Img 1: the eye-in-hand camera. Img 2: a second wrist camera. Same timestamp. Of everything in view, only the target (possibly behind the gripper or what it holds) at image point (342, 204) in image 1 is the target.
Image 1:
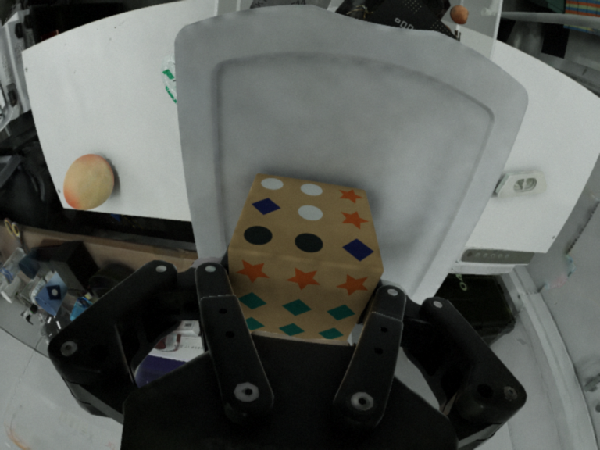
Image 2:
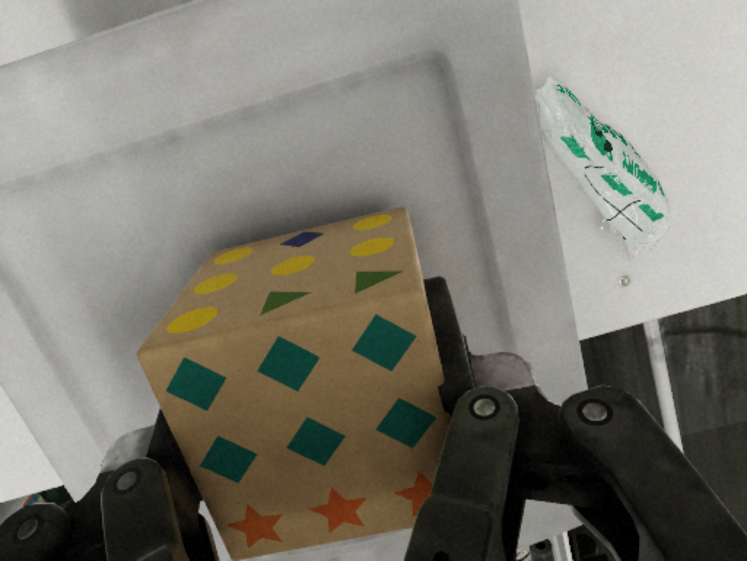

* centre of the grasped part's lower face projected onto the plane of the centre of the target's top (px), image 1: [303, 220]

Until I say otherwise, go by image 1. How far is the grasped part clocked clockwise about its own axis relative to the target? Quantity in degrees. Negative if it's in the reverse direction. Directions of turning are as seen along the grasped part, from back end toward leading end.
2.4

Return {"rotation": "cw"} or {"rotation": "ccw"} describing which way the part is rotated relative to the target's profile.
{"rotation": "cw"}
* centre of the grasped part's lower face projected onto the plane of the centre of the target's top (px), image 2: [334, 313]
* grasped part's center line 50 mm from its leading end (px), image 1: [298, 293]
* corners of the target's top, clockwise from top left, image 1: [214, 47], [498, 98], [408, 299], [227, 280]

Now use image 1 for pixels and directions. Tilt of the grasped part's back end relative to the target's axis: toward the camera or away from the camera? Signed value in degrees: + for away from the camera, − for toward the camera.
0.3

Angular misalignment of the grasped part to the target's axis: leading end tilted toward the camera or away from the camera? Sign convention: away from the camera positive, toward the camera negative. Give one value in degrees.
-0.3
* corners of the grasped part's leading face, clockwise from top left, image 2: [209, 251], [406, 204], [446, 377], [271, 414]

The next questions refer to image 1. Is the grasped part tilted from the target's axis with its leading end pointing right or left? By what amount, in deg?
left, 0.3°
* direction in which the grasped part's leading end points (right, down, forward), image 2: [0.00, -0.39, 0.92]
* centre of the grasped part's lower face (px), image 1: [303, 223]
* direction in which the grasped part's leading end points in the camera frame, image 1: [0.06, -0.62, 0.78]
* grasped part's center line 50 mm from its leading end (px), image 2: [319, 419]

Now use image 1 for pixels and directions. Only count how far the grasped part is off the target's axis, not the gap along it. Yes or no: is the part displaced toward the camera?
No

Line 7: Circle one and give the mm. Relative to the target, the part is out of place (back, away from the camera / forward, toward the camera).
Back, away from the camera, 11 mm
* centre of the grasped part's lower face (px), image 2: [333, 317]
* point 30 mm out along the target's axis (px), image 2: [273, 426]
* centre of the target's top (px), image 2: [288, 367]

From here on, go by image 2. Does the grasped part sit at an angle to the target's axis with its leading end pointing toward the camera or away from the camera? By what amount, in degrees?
0.0°
